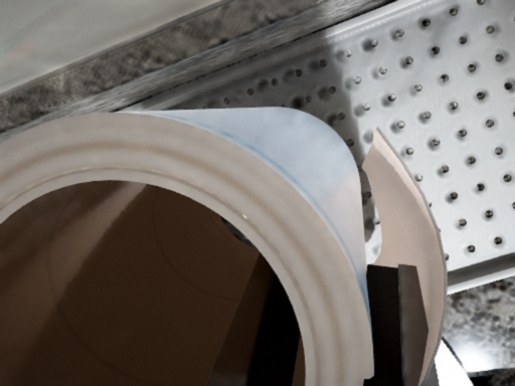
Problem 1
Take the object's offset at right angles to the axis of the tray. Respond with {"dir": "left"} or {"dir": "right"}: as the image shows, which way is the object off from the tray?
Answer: {"dir": "left"}
